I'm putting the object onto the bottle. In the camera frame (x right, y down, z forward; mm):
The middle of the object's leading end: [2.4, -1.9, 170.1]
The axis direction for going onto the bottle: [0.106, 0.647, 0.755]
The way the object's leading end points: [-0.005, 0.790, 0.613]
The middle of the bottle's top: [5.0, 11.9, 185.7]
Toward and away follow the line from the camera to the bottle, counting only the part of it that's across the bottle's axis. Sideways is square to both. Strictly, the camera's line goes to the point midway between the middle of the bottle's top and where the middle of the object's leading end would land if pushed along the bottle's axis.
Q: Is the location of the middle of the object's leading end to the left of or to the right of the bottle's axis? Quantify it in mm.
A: 0 mm
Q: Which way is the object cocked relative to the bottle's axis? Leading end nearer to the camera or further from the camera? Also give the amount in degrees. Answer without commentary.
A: Nearer, 11 deg
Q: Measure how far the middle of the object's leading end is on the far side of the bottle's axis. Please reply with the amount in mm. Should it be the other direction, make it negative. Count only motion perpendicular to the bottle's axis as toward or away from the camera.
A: 0
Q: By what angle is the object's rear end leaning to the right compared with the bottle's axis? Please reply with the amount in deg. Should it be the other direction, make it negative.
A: 7
